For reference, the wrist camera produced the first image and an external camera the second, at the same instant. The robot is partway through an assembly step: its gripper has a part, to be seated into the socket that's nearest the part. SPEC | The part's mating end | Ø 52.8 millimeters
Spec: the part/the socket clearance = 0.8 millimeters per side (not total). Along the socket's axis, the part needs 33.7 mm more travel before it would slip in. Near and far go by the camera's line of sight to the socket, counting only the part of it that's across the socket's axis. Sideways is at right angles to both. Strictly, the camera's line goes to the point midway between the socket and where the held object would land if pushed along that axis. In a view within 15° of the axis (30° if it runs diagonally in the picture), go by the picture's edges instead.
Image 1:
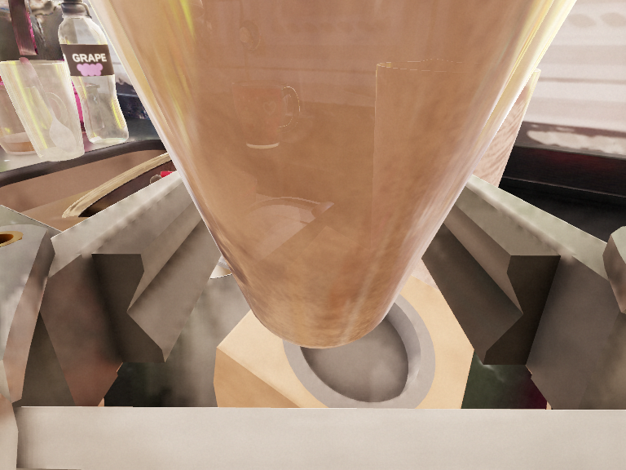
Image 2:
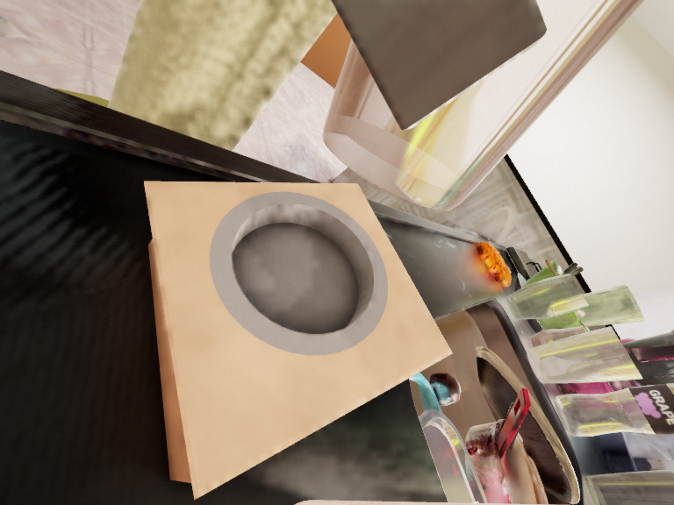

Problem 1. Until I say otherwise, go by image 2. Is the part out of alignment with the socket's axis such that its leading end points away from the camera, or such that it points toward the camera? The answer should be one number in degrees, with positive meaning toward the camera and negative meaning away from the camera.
15
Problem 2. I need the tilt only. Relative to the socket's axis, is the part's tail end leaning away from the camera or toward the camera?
Away
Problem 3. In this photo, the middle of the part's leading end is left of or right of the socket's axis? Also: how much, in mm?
Right, 4 mm
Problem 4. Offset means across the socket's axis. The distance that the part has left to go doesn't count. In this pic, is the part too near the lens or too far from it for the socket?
Too far
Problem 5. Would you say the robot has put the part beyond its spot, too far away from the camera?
Yes
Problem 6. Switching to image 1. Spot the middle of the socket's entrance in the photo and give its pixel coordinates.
(360,335)
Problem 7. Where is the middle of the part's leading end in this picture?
(319,277)
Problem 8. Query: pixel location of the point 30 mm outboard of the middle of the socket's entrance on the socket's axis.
(386,294)
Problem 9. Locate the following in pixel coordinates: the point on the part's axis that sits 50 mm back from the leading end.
(322,172)
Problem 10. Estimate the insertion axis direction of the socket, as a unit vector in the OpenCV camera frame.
[-0.23, 0.69, 0.69]
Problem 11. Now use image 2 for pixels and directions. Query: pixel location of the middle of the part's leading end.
(389,169)
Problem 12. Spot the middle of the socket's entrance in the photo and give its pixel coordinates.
(310,260)
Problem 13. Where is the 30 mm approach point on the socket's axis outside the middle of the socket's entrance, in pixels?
(345,208)
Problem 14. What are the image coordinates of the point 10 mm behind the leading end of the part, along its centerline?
(405,141)
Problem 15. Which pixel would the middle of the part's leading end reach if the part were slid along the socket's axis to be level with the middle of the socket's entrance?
(346,227)
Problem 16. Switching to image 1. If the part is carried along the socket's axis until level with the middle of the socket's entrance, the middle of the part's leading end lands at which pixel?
(299,326)
